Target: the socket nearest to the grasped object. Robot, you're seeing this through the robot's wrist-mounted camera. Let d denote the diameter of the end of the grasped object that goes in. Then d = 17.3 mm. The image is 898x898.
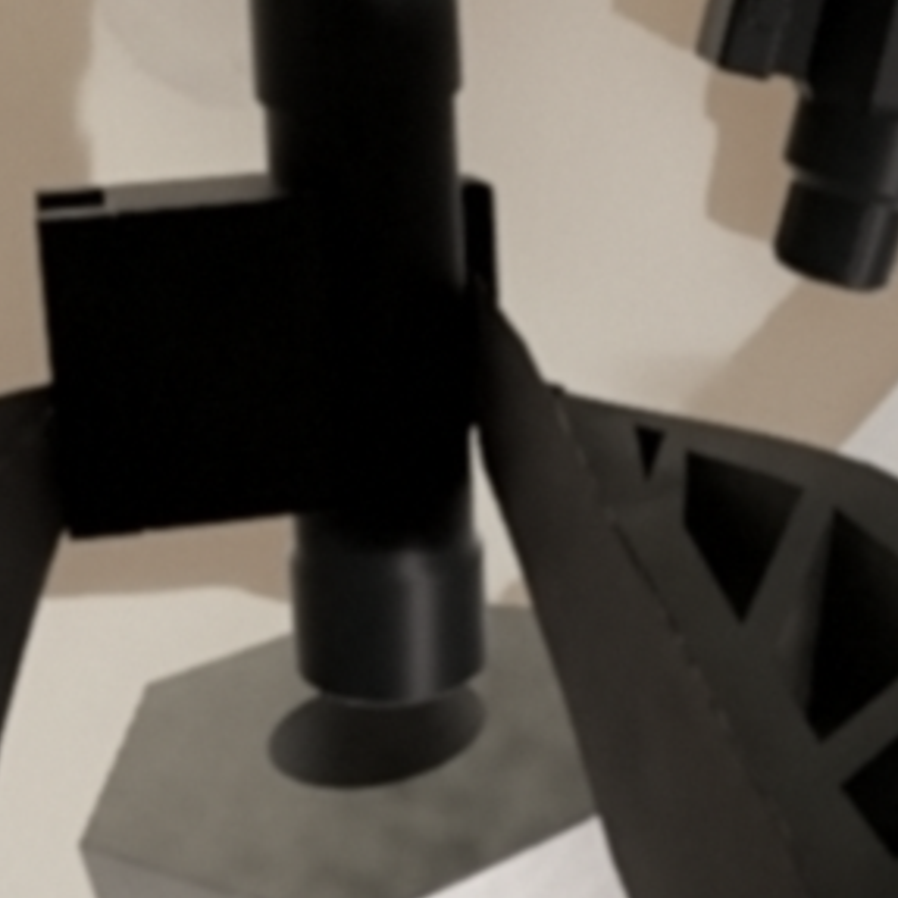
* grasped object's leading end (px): [392, 666]
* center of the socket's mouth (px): [376, 728]
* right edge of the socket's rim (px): [485, 703]
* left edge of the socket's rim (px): [266, 750]
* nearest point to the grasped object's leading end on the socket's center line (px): [358, 647]
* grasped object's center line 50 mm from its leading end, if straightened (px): [277, 126]
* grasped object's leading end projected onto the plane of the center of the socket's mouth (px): [410, 749]

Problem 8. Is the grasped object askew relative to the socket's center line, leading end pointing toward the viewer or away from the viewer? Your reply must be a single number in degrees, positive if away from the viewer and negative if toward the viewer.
0

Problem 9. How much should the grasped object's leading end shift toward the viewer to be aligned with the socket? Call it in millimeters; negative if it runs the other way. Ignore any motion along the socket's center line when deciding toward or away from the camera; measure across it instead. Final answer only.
-5.2

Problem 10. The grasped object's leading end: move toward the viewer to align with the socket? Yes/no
no

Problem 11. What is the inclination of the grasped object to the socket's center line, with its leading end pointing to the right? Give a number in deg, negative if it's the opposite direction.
-8

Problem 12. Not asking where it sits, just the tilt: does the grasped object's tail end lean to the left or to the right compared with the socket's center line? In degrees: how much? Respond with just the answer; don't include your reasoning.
right, 8°
